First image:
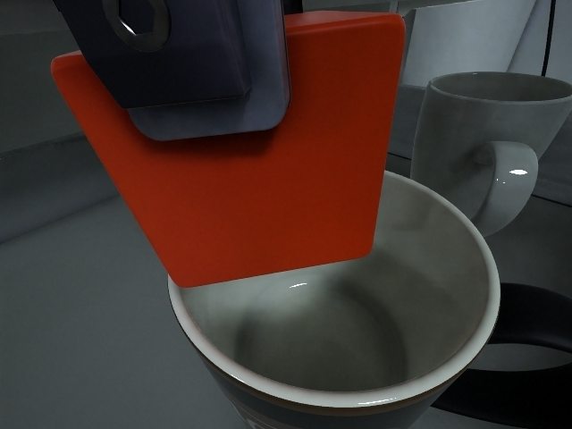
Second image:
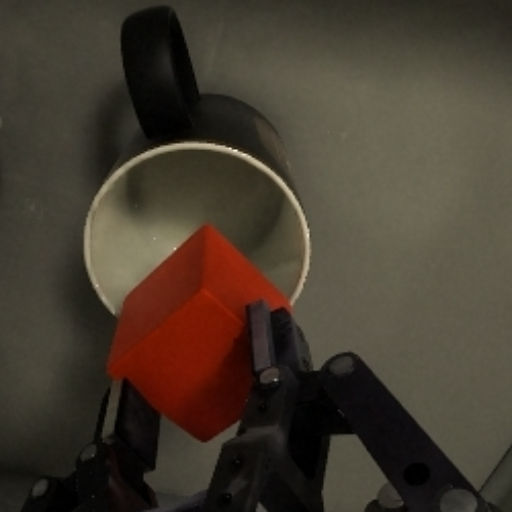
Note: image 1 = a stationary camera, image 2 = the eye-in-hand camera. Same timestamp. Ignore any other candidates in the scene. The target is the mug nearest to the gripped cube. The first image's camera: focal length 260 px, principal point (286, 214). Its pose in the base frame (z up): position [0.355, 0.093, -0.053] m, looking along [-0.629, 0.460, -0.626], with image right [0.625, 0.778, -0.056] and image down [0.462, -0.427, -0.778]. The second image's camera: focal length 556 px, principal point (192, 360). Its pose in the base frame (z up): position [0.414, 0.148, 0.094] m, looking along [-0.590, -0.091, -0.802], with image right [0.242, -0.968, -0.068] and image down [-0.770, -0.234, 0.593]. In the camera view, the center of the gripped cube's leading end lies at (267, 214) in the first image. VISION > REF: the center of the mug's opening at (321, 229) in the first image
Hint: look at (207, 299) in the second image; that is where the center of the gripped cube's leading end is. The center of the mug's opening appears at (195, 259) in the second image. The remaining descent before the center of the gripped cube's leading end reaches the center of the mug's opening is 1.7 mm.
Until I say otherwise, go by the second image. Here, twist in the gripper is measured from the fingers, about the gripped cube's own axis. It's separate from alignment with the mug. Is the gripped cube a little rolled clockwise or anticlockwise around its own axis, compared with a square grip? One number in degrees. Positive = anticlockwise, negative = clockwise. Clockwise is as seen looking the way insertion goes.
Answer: 14
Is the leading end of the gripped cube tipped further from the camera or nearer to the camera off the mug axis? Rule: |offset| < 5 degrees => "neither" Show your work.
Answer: Leading end at (207, 299)
30 mm back along its center line: (205, 342)
If it were straight, that would be at (203, 340)
The difference has a component of 1.7 px further from the camera
At about 2.22 px/mm, that's 1.7 / 2.22 = 0.8 mm
Its back end leans asin(0.8 / 30) = 2° that way, so its leading end points nearer to the camera
Answer: neither
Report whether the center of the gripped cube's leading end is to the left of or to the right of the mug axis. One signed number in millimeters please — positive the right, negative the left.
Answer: 6.7
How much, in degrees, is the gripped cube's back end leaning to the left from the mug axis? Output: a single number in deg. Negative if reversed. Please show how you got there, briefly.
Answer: Leading end at (207, 299)
30 mm back along its center line: (205, 342)
If it were straight, that would be at (203, 340)
The difference has a component of 2.6 px to the right
At about 2.7 px/mm, that's 2.6 / 2.7 = 1.0 mm
Its back end leans asin(1.0 / 30) = 2° that way, so its leading end points to the left
Answer: -2
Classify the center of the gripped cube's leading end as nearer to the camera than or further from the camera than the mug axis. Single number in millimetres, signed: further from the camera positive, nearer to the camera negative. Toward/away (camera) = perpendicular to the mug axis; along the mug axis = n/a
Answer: 16.4
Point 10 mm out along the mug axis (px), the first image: (322, 203)
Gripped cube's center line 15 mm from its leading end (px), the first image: (260, 174)
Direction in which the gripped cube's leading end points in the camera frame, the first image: [0.10, 0.77, 0.63]
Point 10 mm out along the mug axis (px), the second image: (193, 271)
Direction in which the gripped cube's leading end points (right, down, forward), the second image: [0.04, -0.62, 0.79]
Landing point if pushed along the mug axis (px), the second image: (207, 297)
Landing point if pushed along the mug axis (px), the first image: (268, 219)
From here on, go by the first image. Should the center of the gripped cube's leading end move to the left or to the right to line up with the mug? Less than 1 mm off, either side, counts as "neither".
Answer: Right
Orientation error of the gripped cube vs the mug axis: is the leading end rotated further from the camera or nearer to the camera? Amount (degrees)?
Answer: 0 degrees
